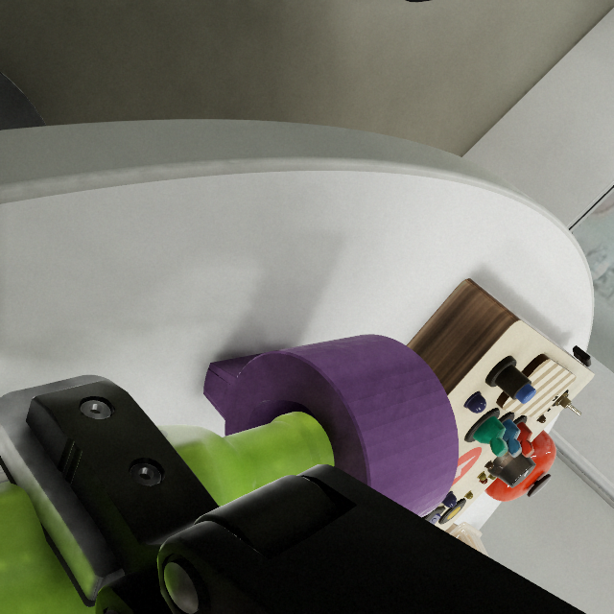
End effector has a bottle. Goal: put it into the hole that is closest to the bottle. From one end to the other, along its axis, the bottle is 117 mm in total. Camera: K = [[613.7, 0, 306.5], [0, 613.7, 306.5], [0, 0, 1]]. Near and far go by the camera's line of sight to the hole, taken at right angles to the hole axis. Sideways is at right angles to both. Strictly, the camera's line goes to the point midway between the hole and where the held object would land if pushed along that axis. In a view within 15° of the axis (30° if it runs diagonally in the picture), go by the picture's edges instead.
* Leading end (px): [305, 453]
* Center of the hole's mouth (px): [287, 458]
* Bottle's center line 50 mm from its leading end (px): [116, 515]
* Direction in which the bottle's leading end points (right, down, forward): [0.73, -0.08, 0.68]
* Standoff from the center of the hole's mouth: 2 mm
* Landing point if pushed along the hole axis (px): [310, 451]
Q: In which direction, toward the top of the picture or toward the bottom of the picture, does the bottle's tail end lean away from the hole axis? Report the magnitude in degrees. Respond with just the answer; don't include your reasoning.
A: Up, 1 deg
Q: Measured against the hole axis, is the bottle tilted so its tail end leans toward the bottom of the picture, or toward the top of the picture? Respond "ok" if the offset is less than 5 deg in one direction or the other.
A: ok
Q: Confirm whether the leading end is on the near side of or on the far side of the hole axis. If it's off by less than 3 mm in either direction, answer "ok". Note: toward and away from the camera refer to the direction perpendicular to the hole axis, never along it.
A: Near side
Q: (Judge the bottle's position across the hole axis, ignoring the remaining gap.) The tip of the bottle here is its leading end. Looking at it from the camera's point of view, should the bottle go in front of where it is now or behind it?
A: behind
